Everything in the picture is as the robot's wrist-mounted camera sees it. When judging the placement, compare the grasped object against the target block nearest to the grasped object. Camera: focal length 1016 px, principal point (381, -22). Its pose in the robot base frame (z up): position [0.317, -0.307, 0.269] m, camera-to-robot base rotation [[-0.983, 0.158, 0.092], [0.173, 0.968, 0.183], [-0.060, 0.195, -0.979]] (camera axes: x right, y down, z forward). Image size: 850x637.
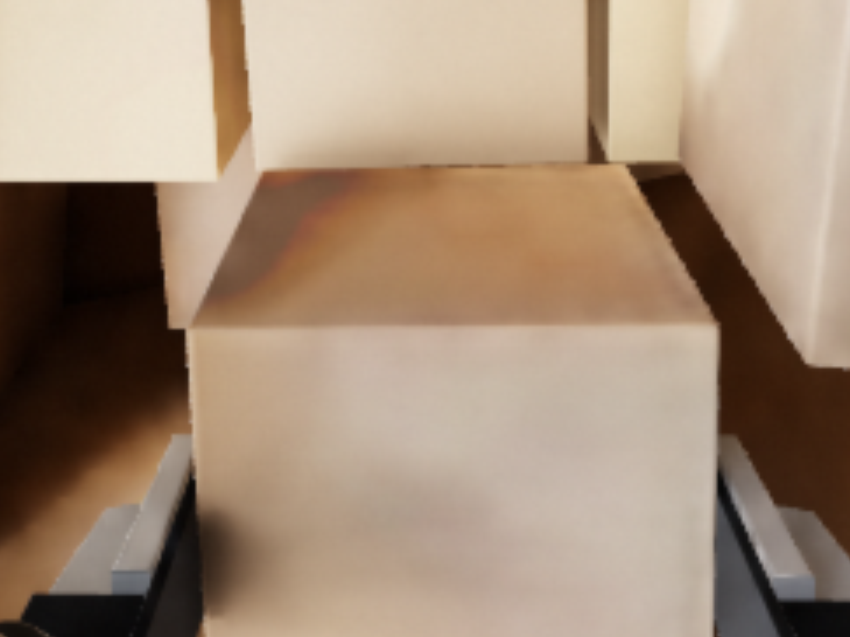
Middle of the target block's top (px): (285, 218)
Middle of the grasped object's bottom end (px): (445, 328)
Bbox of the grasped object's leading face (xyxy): [261, 163, 626, 483]
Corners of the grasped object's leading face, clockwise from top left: (261, 168), (626, 163), (624, 483), (277, 482)
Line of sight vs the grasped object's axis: 27.6°
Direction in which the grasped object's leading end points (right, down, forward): [0.04, -0.15, 0.99]
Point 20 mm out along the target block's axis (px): (269, 261)
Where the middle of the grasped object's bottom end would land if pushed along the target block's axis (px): (445, 205)
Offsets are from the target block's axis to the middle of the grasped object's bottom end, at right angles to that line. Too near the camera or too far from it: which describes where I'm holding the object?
Too near the camera.
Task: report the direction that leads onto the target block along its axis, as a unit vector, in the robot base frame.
[0.00, 0.00, -1.00]
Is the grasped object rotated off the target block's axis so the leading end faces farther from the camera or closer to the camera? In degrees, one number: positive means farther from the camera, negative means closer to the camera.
2.8
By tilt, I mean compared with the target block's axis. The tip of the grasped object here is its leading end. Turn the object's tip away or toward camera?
toward
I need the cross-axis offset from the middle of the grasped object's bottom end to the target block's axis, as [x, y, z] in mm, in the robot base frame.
[35.6, -2.2, 0.0]
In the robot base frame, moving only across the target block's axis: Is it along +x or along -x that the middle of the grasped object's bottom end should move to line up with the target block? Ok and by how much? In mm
+x, 35.6 mm
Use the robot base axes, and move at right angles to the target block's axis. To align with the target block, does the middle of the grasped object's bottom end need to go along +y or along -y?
-y
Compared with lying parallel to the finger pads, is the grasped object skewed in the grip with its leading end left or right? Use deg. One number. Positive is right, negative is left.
0.0
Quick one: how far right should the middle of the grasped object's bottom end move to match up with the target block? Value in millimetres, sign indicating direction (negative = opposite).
-34.3
